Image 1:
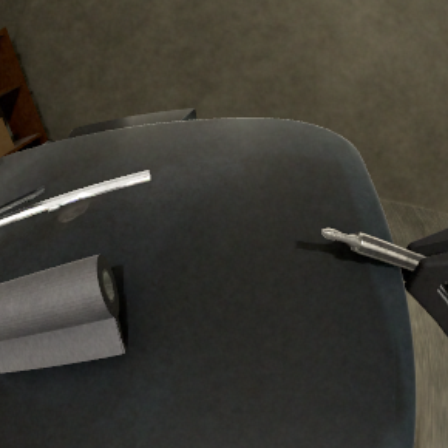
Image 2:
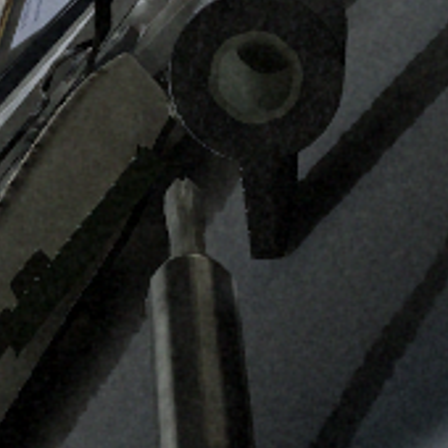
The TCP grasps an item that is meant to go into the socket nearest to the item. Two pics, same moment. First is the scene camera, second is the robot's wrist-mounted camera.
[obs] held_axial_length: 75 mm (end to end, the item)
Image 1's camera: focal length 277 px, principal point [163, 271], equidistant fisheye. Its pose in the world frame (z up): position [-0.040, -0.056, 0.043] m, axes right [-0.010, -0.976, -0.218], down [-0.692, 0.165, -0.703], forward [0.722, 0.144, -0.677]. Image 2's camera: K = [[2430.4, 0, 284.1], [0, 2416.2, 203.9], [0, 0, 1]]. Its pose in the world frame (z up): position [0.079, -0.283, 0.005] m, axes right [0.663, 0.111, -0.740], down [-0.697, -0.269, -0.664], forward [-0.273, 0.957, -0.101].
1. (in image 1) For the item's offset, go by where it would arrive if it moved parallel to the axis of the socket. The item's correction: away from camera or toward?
Away from the camera.
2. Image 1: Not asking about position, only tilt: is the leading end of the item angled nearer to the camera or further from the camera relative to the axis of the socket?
Nearer
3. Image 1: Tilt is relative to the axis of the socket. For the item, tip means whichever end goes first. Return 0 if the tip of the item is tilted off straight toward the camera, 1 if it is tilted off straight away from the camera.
0
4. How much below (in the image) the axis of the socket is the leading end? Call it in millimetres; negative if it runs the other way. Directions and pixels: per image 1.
-0.3
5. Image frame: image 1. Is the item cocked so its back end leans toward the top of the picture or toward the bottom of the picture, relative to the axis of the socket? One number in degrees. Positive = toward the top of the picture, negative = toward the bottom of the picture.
-24
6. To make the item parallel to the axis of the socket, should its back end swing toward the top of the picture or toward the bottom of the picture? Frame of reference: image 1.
Up
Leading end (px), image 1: [321, 231]
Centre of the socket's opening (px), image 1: [108, 285]
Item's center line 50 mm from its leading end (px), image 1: [417, 263]
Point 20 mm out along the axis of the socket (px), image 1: [175, 268]
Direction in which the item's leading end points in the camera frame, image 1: [-0.98, -0.18, -0.02]
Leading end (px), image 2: [182, 183]
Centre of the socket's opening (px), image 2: [255, 77]
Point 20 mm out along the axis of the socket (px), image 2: [246, 104]
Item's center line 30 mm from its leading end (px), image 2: [202, 417]
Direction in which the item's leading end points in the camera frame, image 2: [-0.08, -0.57, 0.82]
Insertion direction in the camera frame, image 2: [0.03, -0.19, 0.98]
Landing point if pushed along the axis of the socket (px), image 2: [227, 76]
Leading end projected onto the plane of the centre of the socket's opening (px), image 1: [105, 285]
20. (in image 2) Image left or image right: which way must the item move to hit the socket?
Image right
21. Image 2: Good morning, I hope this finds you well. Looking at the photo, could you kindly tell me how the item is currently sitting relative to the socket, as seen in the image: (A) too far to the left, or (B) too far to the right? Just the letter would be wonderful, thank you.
A
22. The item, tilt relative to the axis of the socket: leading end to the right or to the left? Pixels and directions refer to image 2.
Left
